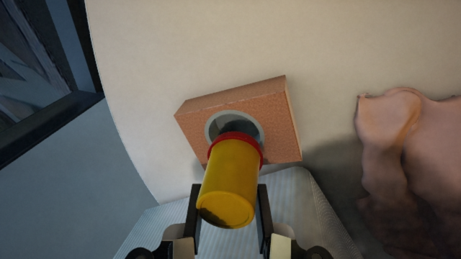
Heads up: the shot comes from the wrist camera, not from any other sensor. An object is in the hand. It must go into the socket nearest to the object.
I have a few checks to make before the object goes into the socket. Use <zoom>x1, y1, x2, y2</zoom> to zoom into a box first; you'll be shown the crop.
<zoom>150, 70, 320, 240</zoom>
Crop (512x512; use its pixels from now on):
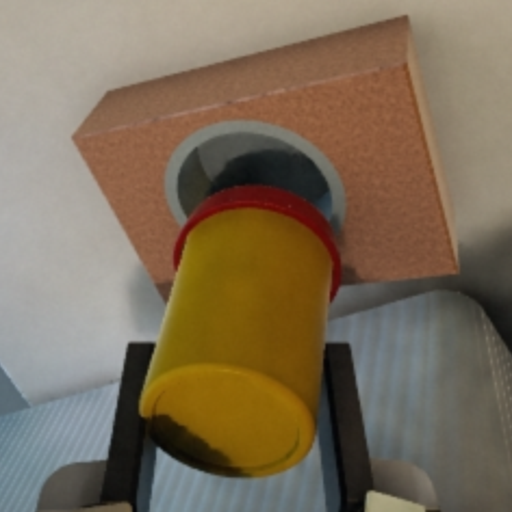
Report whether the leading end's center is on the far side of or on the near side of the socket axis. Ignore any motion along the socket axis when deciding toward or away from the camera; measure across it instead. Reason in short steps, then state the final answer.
Leading end at (260,247), socket at (252,199)
Gap along the axis ≈ 13.2 mm
Pushed straight in, it lands at (269,217)
Its miss has a component of 11.9 px to the far side
Scale that way ≈ 2.69 px/mm
Offset = 11.9 / 2.69 = 4.4 mm
Final answer: far side
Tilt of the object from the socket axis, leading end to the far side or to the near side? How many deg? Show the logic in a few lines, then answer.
Leading end at (260,247)
50 mm back along its center line: (230,399)
If it were straight, that would be at (215,402)
The difference has a component of 6.8 px to the near side
At about 2.79 px/mm, that's 6.8 / 2.79 = 2.4 mm
Its tail end leans asin(2.4 / 50) = 3° that way, so its leading end points to the far side
Final answer: far side, 3°
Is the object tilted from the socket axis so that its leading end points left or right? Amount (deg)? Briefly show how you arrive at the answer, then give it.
Leading end at (260,247)
50 mm back along its center line: (230,399)
If it were straight, that would be at (215,402)
The difference has a component of 13.3 px right
At about 4.78 px/mm, that's 13.3 / 4.78 = 2.8 mm
Its tail end leans asin(2.8 / 50) = 3° that way, so its leading end points left
Final answer: left, 3°
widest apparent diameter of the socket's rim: 158 px
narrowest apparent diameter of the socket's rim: 122 px
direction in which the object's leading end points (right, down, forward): [0.15, -0.55, 0.82]
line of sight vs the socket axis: 39°
